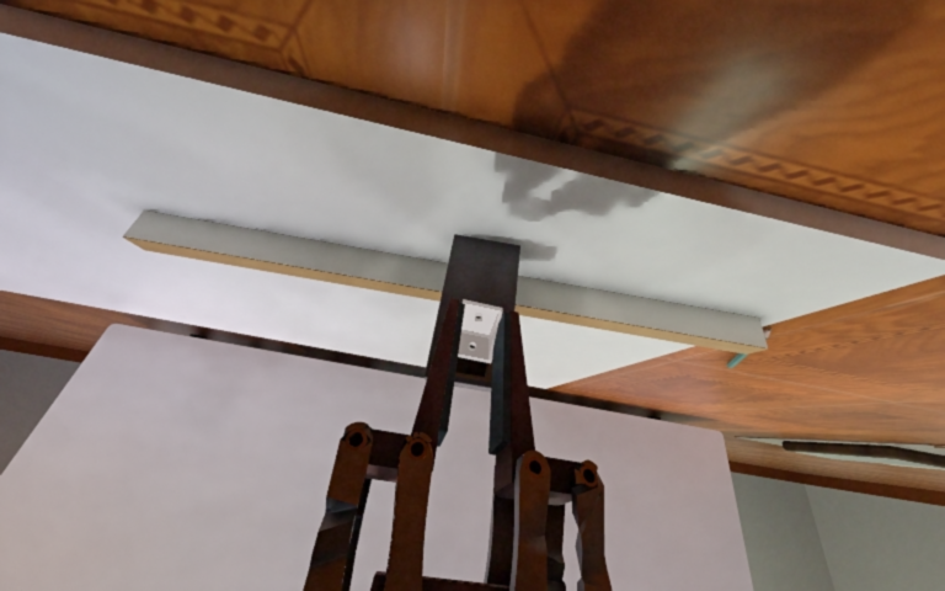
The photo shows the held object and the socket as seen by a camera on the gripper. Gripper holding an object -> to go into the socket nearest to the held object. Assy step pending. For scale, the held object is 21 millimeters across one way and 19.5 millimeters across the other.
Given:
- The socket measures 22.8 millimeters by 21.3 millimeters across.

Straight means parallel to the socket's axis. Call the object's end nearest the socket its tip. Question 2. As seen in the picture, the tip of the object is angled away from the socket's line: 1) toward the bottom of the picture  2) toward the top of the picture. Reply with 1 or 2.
1

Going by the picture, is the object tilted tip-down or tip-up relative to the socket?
tip-down

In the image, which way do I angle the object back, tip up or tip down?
Tip up

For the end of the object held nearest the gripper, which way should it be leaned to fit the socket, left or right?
left

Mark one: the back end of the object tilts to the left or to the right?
right

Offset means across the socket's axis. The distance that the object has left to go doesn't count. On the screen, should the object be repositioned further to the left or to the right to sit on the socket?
It should be repositioned further to the right.
